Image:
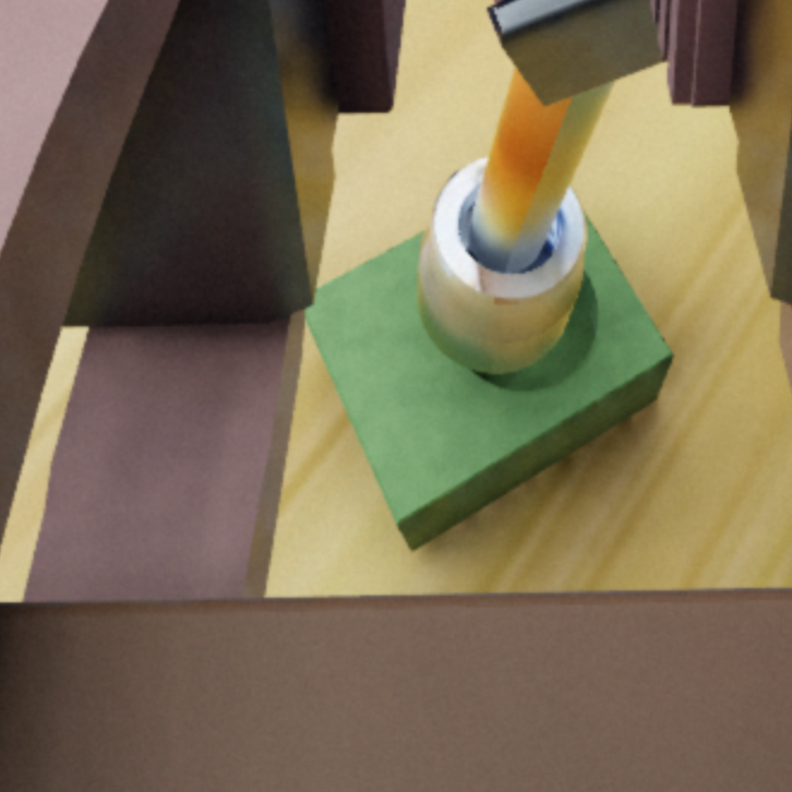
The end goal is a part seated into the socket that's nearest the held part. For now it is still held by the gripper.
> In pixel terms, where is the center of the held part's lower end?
(493, 295)
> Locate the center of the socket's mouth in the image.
(522, 311)
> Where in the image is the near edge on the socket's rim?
(525, 391)
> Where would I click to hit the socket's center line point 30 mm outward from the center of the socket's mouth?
(522, 263)
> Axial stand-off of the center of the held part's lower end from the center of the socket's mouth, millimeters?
16.2 mm
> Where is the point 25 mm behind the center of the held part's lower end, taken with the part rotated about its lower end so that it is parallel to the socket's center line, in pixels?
(491, 251)
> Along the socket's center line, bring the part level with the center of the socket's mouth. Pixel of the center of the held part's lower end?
(495, 319)
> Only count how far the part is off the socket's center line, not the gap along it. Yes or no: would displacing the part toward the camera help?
No
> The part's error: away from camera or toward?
Toward the camera.
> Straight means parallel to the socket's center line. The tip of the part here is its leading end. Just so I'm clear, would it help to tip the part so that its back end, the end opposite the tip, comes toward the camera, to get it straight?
Yes
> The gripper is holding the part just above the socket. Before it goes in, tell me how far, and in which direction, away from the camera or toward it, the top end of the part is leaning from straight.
2 degrees, away from the camera
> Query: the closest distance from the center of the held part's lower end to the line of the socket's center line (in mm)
6.0
